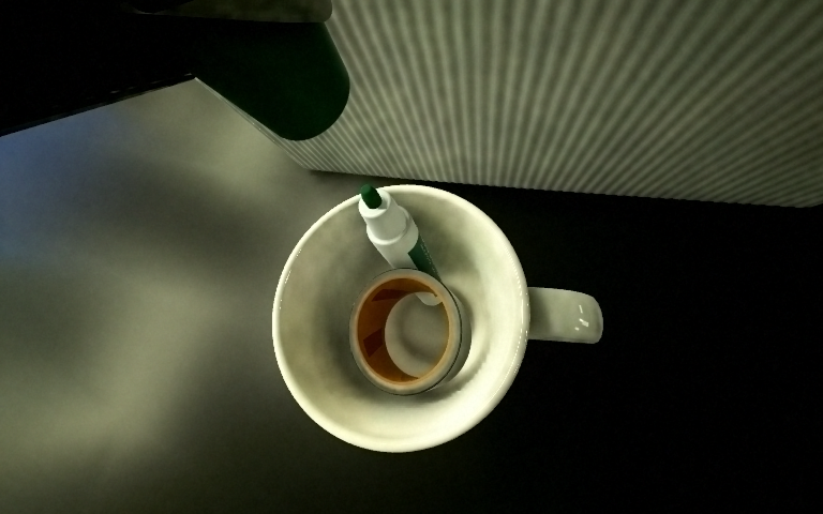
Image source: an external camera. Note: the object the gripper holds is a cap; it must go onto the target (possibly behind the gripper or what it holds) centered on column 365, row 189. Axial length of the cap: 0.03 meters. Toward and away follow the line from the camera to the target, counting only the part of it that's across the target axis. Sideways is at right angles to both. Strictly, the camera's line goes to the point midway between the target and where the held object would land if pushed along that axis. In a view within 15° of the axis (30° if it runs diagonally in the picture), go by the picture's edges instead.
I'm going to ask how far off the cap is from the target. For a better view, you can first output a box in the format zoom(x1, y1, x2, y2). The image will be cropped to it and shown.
zoom(160, 0, 460, 300)
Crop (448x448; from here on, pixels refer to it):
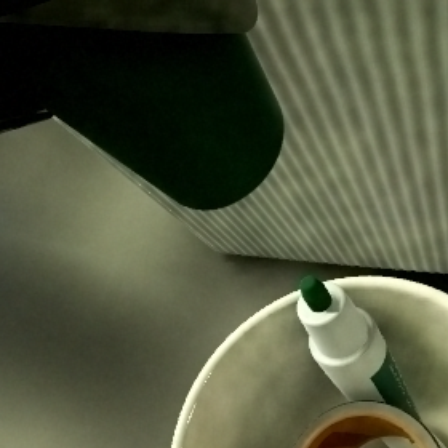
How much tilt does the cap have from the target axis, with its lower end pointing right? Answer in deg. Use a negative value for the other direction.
5
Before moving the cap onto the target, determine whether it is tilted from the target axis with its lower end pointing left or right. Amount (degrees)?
Right, 5 degrees
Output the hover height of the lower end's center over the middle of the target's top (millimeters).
32.8 mm
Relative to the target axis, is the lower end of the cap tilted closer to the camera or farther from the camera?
Farther
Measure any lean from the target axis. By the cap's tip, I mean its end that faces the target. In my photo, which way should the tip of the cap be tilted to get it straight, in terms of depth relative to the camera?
Toward the camera
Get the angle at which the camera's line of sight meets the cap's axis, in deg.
51 degrees
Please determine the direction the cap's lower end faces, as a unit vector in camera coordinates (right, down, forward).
[0.25, 0.16, 0.96]
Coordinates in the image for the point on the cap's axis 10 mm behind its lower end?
(158, 72)
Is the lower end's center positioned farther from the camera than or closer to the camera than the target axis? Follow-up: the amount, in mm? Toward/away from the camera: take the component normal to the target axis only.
Closer, 2.2 mm
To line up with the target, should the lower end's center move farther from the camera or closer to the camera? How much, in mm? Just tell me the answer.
Farther, 2.2 mm
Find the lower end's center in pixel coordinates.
(221, 146)
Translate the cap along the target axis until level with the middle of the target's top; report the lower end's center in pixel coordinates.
(318, 286)
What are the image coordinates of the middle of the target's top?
(307, 282)
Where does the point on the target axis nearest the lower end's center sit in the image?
(206, 142)
